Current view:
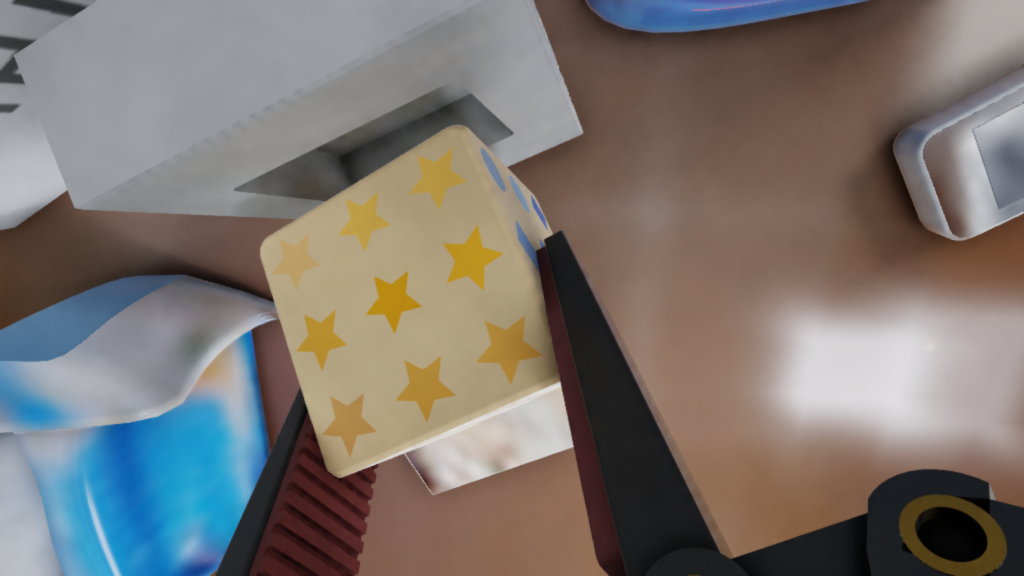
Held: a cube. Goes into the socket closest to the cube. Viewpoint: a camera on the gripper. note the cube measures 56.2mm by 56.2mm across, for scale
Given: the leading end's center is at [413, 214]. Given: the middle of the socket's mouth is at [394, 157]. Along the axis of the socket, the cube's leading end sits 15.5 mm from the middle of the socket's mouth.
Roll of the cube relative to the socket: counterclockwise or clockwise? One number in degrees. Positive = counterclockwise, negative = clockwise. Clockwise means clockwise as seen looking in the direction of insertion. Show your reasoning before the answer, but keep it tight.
Across its leading end, its midline runs from [331, 261] to [504, 162]
Matched to the socket, that would run from [330, 261] to [505, 163]
So it's rolled about 1° counterclockwise
Answer: 1
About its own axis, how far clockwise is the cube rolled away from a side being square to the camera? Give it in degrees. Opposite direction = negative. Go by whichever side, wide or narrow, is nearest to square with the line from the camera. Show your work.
Across its leading end, its midline runs from [331, 261] to [504, 162]
Square to the camera, that would run from [311, 251] to [510, 178]
So it's rolled about 22° counterclockwise
Answer: -22
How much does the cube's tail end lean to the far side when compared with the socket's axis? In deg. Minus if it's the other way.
-15
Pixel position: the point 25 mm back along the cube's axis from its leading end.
[447, 298]
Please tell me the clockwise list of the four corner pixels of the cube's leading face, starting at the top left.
[252, 242], [459, 115], [534, 193], [386, 274]
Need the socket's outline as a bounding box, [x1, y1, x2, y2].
[229, 79, 515, 204]
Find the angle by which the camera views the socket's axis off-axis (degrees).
74
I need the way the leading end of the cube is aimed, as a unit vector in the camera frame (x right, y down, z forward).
[-0.39, -0.89, 0.23]
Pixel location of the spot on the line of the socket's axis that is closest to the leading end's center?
[415, 212]
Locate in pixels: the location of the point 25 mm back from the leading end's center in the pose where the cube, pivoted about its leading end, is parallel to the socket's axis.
[447, 301]
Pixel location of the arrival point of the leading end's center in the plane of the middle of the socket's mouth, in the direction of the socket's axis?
[393, 159]
